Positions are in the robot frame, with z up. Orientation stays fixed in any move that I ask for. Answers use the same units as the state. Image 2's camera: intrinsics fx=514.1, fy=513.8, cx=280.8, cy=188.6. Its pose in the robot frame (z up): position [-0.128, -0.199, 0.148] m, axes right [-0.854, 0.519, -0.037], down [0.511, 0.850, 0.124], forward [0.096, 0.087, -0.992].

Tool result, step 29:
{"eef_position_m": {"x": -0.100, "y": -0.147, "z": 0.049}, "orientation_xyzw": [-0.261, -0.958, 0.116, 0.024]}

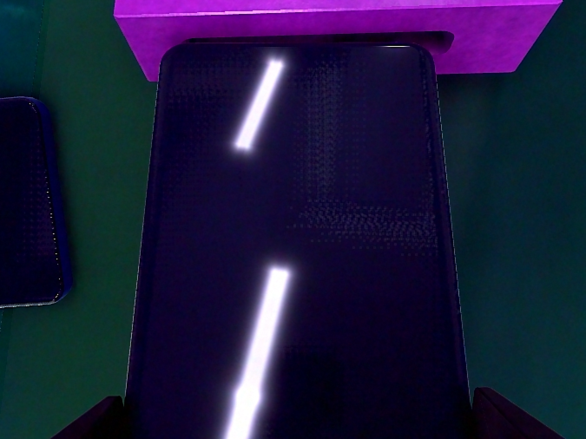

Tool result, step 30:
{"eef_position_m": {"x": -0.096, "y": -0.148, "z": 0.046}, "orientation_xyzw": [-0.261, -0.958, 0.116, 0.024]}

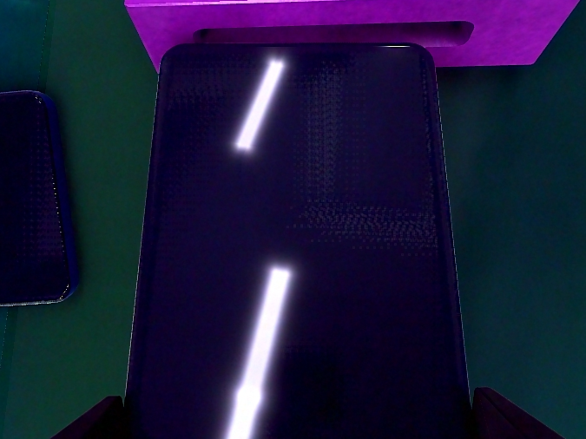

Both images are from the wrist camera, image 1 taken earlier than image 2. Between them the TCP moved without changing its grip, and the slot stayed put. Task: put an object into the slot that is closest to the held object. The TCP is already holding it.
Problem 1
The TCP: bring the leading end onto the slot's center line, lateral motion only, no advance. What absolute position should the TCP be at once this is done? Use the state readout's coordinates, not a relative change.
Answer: {"x": -0.104, "y": -0.143, "z": 0.046}
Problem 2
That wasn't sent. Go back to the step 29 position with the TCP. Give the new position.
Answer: {"x": -0.100, "y": -0.147, "z": 0.049}
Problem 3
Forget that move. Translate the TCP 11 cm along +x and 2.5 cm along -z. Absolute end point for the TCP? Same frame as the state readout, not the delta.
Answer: {"x": 0.014, "y": -0.148, "z": 0.021}
